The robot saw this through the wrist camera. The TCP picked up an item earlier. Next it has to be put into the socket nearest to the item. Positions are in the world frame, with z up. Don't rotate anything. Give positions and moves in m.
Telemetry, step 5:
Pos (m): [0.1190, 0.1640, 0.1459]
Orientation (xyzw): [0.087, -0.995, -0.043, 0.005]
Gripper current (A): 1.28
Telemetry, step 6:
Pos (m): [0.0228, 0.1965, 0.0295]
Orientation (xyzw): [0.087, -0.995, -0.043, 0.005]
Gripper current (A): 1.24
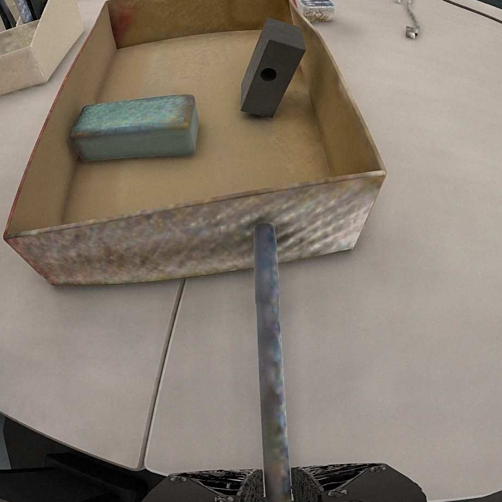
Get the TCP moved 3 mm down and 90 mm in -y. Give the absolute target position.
[0.0228, 0.1065, 0.0265]

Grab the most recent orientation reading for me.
[0.087, -0.995, -0.043, 0.005]
